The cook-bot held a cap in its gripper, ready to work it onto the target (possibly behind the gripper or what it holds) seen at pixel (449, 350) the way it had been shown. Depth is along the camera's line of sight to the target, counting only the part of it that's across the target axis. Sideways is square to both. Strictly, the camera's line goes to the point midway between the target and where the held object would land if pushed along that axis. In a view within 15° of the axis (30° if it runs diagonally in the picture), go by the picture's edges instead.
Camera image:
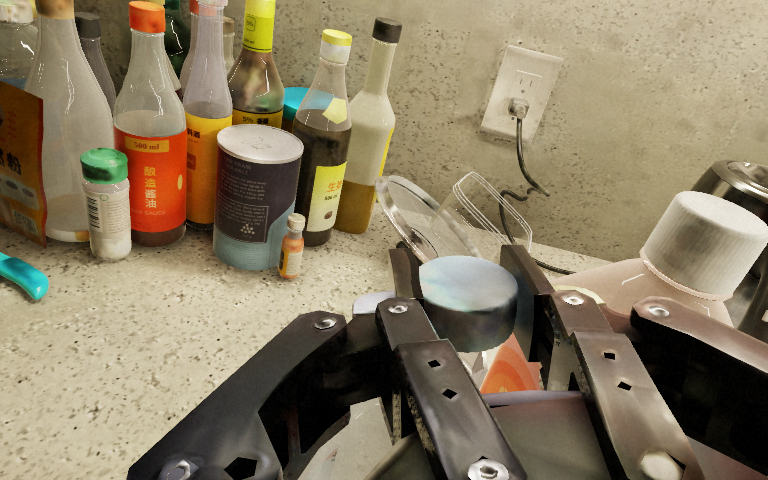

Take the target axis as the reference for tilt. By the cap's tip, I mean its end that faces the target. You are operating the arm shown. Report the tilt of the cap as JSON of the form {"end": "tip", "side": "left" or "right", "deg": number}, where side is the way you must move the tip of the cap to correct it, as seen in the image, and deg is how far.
{"end": "tip", "side": "left", "deg": 13}
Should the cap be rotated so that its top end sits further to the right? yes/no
yes
